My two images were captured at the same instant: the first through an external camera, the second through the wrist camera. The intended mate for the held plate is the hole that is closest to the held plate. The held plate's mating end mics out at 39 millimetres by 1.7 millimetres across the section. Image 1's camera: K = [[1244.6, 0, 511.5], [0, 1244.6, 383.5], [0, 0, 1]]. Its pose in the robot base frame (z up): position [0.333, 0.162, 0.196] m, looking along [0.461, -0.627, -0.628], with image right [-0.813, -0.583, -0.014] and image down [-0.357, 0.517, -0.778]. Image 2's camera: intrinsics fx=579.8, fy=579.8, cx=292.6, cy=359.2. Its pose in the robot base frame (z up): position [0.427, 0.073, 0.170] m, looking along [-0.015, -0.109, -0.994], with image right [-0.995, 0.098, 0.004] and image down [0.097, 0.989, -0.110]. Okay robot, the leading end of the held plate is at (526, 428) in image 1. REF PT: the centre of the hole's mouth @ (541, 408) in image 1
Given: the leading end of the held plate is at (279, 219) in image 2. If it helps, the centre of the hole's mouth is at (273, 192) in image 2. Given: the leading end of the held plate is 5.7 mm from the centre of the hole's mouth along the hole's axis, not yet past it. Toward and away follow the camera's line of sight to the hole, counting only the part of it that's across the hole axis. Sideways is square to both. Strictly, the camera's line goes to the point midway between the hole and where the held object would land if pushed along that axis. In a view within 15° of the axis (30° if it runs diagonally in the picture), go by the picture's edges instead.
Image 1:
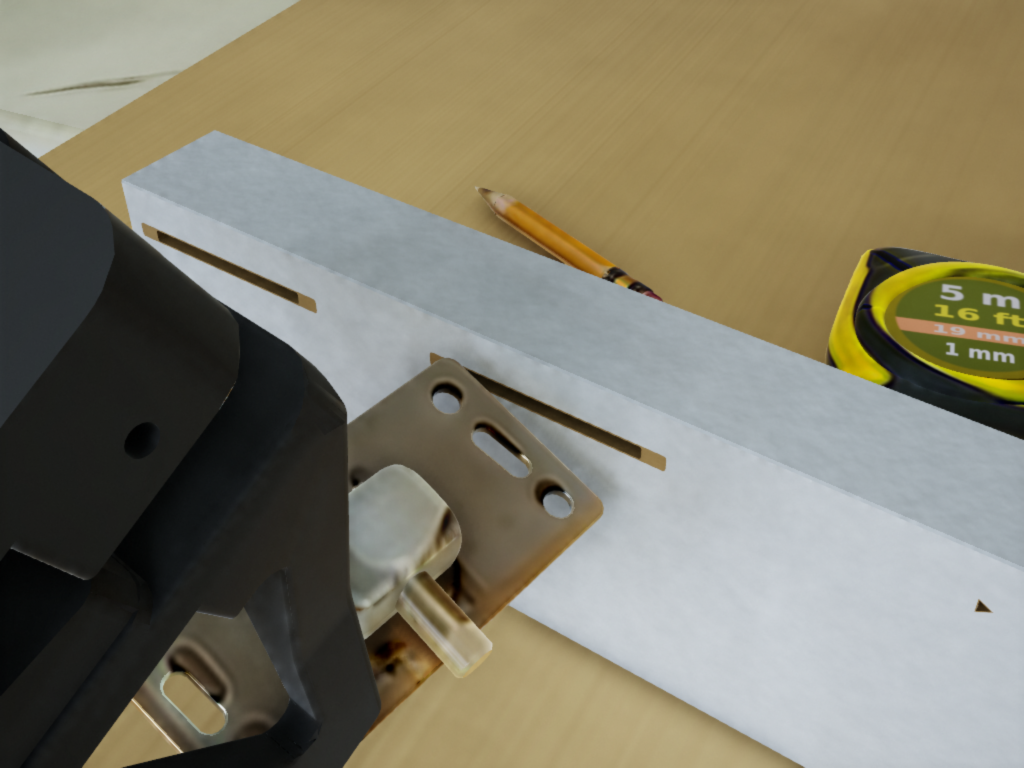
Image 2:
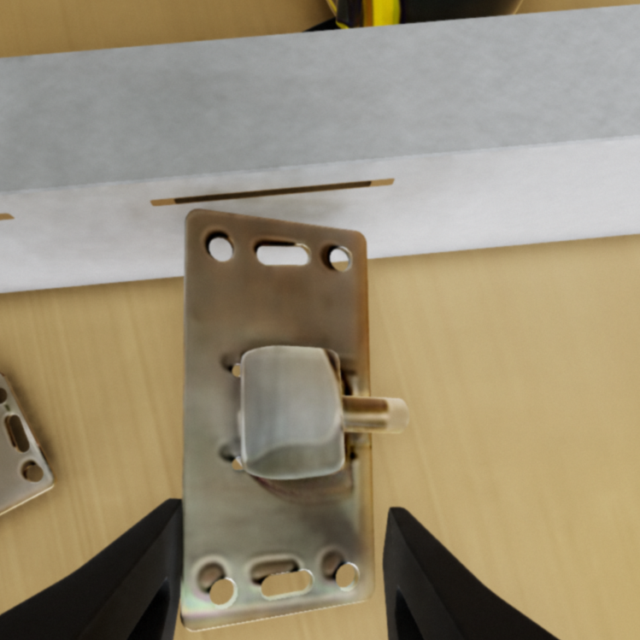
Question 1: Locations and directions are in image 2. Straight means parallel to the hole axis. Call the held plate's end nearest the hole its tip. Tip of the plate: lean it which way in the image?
Left
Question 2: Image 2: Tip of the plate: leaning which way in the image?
Right
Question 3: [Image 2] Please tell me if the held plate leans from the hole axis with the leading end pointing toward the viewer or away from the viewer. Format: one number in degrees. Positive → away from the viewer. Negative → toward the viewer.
-1
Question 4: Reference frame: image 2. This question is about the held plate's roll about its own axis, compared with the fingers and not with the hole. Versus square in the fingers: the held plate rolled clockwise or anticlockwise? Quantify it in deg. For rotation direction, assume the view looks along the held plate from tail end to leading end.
23° clockwise
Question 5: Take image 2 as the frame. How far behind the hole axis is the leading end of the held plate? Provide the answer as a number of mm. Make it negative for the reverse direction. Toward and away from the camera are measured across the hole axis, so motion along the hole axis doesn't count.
0.0
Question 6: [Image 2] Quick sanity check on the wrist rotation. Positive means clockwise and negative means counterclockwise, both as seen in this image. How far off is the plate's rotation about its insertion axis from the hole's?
22°
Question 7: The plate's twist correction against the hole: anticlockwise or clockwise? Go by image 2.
The twist correction is anticlockwise.
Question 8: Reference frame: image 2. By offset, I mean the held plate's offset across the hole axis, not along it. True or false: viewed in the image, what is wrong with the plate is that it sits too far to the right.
True
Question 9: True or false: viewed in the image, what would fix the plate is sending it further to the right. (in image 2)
False
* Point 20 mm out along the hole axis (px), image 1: (472, 473)
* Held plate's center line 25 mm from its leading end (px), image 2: (281, 342)
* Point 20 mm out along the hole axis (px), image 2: (282, 288)
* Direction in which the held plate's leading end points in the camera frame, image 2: [-0.01, -1.00, 0.09]
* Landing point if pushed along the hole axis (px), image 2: (277, 192)
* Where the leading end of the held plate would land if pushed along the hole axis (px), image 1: (545, 410)
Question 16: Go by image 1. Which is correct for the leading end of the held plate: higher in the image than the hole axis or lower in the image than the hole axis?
Lower
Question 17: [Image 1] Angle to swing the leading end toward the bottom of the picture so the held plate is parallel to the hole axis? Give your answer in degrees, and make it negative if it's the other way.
-3
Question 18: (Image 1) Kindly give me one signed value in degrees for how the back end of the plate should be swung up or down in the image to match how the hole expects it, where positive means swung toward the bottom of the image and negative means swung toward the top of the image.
+3°
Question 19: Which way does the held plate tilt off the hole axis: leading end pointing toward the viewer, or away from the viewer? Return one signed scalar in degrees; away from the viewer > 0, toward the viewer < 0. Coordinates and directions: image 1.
-4
